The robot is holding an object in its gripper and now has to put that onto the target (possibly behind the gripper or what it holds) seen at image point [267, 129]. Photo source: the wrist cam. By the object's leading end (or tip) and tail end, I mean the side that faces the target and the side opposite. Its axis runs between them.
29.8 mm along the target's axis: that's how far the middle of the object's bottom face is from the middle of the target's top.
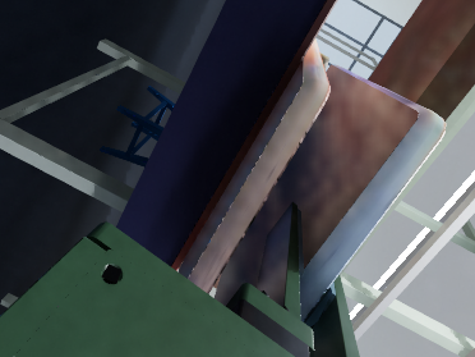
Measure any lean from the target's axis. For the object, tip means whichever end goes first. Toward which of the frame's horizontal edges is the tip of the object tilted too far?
Toward the top edge

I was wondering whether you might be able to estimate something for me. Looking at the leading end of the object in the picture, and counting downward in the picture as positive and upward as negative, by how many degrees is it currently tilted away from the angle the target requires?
-7°

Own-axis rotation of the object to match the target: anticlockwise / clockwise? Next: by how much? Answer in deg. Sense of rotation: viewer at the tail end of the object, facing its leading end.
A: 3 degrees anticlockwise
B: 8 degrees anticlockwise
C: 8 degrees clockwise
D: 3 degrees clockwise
B
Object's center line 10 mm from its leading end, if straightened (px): (302, 160)

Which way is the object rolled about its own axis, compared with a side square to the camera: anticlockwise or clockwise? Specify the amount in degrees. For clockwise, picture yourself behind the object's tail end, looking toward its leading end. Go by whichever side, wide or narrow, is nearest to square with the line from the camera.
16 degrees anticlockwise
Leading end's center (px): (292, 155)
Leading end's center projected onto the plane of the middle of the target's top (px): (263, 139)
